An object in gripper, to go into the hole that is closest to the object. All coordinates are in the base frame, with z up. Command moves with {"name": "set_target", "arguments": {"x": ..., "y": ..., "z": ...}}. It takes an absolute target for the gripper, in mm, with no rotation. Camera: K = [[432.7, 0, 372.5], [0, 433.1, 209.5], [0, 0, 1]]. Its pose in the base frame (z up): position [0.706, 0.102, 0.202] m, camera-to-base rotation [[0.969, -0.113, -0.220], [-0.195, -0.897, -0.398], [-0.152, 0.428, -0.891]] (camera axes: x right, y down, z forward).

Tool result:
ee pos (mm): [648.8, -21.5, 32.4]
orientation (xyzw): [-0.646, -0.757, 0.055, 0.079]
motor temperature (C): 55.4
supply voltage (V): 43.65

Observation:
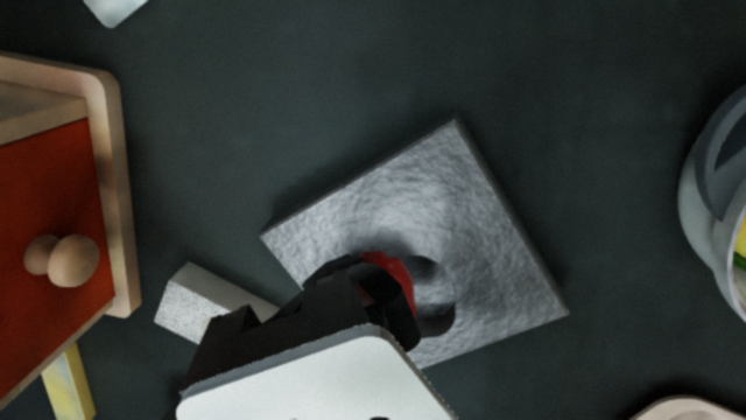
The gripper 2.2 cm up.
{"name": "set_target", "arguments": {"x": 648.8, "y": -21.5, "z": 54.4}}
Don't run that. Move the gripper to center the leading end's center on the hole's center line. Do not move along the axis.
{"name": "set_target", "arguments": {"x": 666.4, "y": -32.4, "z": 32.4}}
